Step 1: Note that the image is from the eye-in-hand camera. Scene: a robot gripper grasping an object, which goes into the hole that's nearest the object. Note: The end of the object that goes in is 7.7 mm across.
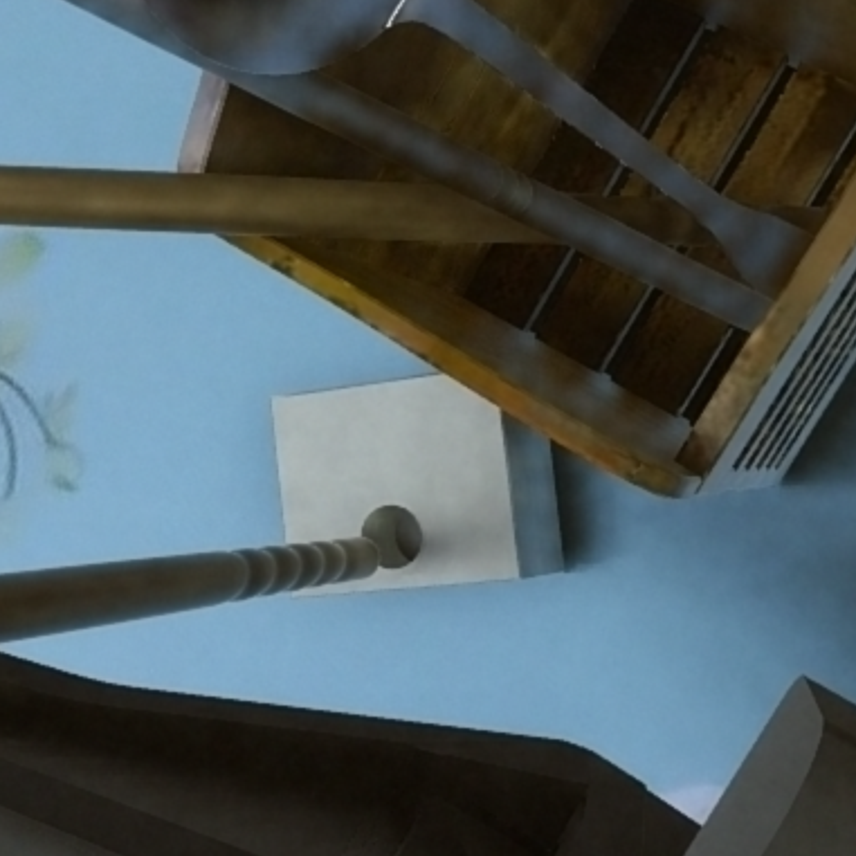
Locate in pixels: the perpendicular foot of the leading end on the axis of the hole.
x=370, y=538
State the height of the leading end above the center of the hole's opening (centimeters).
1.22 cm
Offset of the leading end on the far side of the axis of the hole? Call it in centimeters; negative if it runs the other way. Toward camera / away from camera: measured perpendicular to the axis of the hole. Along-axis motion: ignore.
0.20
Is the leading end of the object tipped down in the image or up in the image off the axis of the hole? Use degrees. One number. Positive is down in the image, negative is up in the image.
-1
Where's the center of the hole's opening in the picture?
x=391, y=537
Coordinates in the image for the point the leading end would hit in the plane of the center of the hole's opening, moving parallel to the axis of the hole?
x=382, y=555
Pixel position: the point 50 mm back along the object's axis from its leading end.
x=259, y=571
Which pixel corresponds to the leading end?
x=361, y=557
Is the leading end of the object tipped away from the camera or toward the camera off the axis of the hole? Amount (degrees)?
Away, 1°
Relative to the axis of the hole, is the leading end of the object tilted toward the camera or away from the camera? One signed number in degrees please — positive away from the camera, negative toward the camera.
1
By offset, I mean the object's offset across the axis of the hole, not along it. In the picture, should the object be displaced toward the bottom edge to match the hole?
No
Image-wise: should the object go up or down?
Up
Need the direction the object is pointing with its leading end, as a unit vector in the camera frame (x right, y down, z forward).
[0.44, 0.04, 0.90]
